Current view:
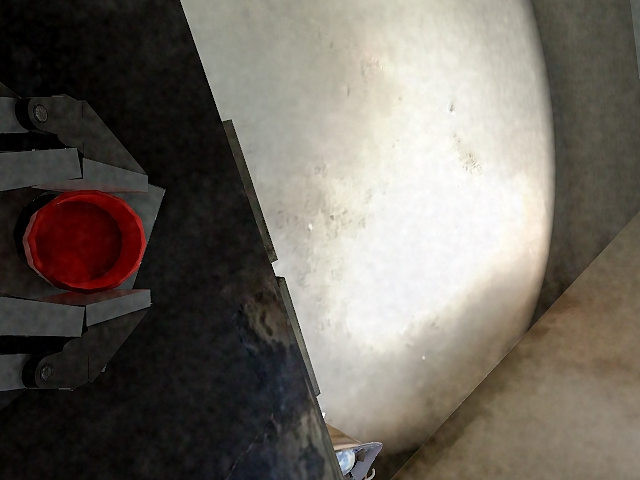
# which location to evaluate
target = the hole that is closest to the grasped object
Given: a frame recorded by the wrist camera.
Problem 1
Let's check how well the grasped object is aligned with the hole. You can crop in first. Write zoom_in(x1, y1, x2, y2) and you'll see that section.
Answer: zoom_in(0, 120, 220, 340)
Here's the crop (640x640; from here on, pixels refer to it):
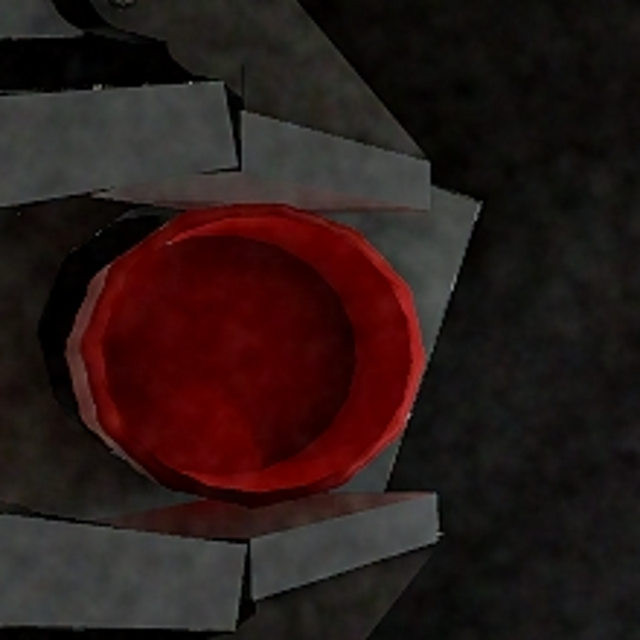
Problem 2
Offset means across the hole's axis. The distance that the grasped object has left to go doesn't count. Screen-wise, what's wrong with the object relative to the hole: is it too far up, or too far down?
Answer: It's too far down on the screen.
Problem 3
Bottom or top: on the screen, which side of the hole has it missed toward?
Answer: bottom
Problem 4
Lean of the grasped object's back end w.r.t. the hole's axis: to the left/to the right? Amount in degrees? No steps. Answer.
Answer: 0 degrees
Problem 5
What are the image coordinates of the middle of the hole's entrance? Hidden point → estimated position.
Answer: [207, 336]
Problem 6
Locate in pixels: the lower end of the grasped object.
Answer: [226, 356]
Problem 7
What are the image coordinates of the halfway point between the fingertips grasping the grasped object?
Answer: [334, 353]
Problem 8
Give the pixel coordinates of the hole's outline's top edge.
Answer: [207, 198]
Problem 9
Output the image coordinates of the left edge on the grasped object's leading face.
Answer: [63, 356]
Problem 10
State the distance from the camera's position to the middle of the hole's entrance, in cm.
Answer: 19.5 cm
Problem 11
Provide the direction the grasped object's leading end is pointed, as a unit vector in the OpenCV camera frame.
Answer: [-0.62, 0.01, 0.79]
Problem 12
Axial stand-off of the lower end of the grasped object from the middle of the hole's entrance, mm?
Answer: Can't tell exactly from nearly end-on: probably 0 to 13 mm. A look from the side would help.
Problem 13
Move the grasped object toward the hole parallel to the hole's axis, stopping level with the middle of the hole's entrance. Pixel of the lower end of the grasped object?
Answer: [223, 356]
